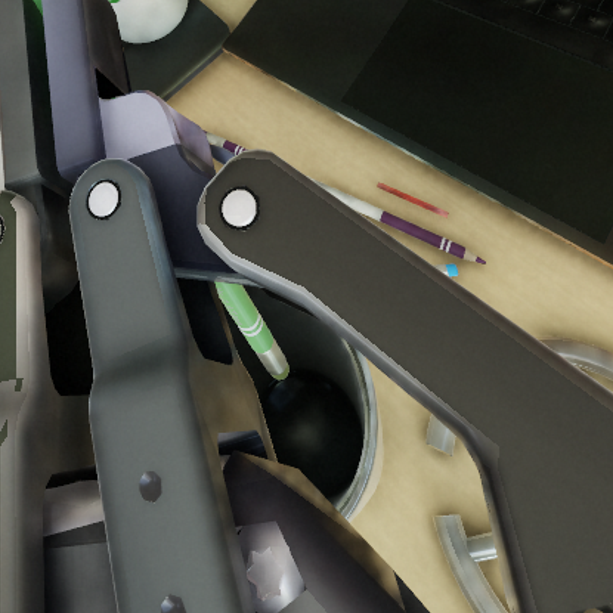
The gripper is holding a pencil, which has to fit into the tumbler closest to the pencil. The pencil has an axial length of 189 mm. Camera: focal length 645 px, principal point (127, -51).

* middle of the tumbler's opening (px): (243, 391)
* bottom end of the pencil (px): (280, 370)
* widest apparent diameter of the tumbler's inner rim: 295 px
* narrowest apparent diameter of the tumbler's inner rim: 236 px
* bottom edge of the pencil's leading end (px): (281, 381)
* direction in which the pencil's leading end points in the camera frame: [0.40, 0.77, 0.50]
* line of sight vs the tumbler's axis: 12 deg

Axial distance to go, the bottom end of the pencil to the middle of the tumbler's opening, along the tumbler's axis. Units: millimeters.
Hard to tell when looking along the axis: probably 0 to 23 mm. A look from the side would settle it.
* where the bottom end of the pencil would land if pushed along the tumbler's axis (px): (283, 373)
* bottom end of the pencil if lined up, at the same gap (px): (239, 388)

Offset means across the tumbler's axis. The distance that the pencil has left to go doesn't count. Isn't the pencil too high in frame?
Yes

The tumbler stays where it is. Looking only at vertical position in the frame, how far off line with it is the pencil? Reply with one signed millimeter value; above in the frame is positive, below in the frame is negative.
+4.3 mm

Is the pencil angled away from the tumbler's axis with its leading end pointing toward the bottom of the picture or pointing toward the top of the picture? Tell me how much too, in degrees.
16 deg down

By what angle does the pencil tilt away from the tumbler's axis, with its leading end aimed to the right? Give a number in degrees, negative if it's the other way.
5

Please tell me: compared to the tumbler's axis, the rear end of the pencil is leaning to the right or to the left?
left
